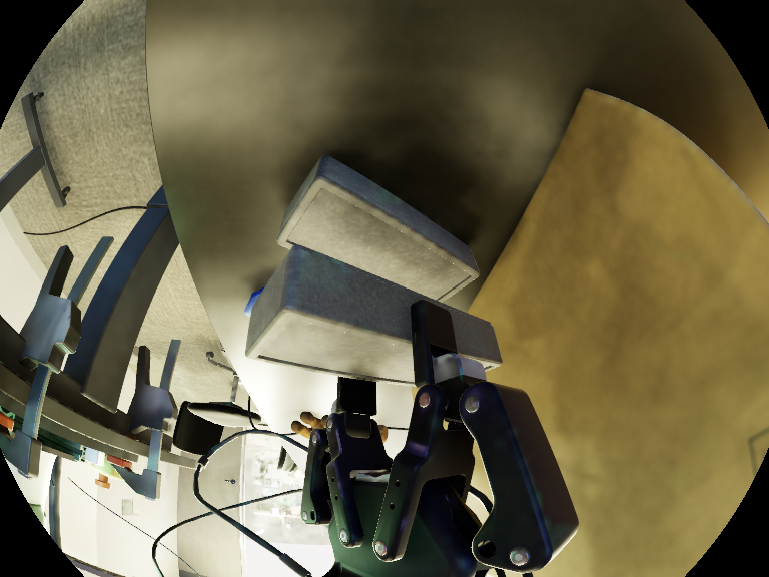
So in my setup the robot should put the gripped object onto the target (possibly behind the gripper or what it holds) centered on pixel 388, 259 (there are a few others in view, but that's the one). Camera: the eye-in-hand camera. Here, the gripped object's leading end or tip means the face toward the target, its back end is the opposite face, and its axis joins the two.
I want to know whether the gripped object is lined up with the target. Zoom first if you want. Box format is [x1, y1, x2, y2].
[160, 50, 530, 420]
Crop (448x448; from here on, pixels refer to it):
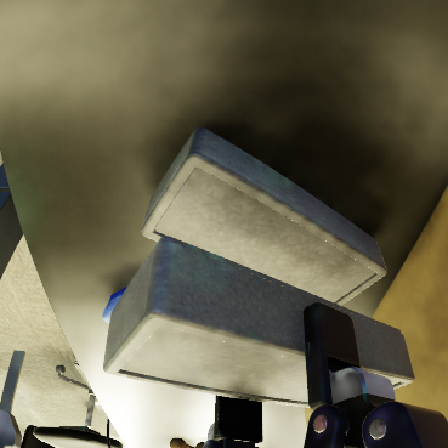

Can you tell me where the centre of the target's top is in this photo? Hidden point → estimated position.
[276, 253]

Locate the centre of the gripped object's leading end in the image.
[275, 321]

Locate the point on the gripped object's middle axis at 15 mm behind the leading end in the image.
[278, 353]

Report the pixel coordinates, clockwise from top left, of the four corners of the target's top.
[192, 150], [391, 272], [326, 317], [137, 234]

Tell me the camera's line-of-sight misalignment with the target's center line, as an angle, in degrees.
46°

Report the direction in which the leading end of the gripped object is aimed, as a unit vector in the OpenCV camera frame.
[-0.08, -0.83, 0.55]

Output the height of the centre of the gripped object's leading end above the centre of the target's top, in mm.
39.9 mm

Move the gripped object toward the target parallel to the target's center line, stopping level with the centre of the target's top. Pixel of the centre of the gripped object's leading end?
[269, 254]

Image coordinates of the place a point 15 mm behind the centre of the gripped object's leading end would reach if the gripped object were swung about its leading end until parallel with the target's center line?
[278, 352]

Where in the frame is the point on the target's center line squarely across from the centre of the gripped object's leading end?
[283, 320]

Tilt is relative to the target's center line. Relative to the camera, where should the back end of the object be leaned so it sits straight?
Toward the camera

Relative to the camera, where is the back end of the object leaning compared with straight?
Away from the camera

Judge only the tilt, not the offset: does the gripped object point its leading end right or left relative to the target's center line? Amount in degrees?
0°
